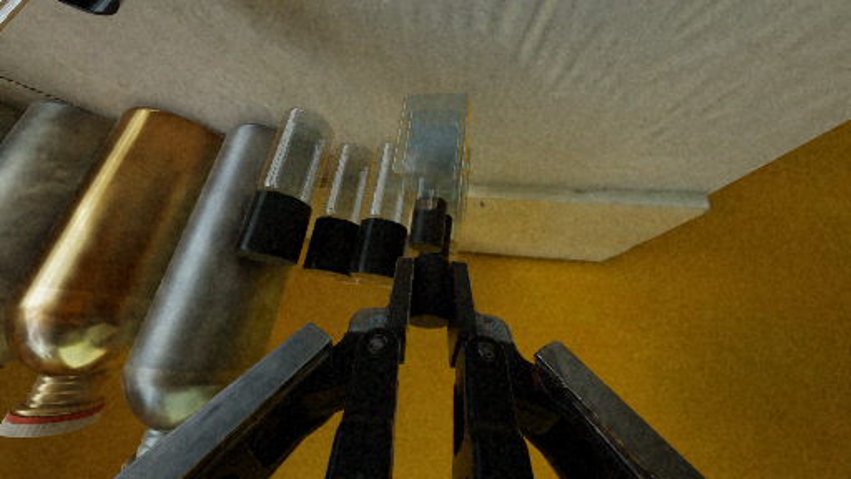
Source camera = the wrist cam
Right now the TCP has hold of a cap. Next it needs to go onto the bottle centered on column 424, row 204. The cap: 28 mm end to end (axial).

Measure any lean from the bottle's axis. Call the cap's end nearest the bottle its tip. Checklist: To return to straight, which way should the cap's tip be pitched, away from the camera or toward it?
The tip should be pitched 17° toward the camera.

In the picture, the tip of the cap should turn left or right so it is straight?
right

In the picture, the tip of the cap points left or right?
left

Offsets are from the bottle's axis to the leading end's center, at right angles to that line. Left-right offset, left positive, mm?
-6.8 mm

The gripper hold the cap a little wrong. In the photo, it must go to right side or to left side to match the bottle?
Left side

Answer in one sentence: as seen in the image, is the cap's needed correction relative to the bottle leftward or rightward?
Its needed correction is leftward.

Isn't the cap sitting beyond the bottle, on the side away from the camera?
Yes
